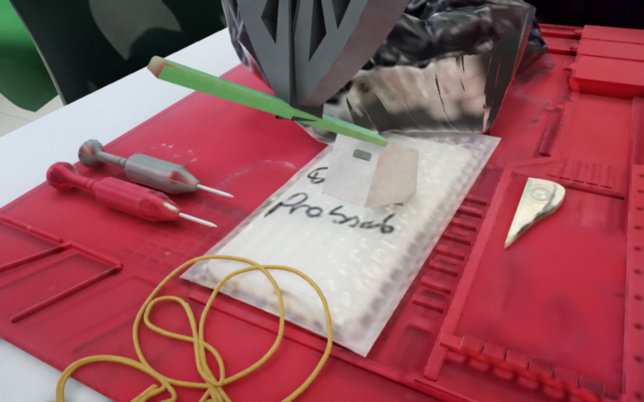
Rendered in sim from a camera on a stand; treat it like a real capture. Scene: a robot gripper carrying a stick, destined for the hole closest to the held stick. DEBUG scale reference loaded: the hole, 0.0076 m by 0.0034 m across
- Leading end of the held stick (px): (381, 139)
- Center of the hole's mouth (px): (362, 155)
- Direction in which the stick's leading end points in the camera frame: [0.39, -0.02, 0.92]
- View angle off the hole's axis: 19.6 degrees
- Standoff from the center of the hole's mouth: 1.1 mm
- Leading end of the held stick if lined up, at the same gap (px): (361, 154)
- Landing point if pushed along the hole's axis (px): (381, 140)
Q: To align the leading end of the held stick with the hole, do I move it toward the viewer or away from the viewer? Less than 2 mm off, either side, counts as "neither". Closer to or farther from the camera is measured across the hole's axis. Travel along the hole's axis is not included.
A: Away
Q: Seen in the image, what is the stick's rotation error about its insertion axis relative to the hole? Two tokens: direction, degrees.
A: clockwise 20.5
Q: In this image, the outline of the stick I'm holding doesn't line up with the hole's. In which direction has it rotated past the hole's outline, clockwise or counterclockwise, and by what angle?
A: Clockwise, 20.5°.
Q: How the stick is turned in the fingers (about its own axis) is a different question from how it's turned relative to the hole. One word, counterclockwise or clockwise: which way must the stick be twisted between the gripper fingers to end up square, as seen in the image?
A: counterclockwise
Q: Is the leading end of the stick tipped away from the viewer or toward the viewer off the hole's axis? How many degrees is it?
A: 0.8 degrees away
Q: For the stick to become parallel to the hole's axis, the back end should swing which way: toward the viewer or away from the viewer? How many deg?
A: 0.8 degrees away
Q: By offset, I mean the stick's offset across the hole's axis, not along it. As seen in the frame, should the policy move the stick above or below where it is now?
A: Below
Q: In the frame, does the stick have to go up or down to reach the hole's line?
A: It has to go down in the frame.
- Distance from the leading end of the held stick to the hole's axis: 9.8 mm
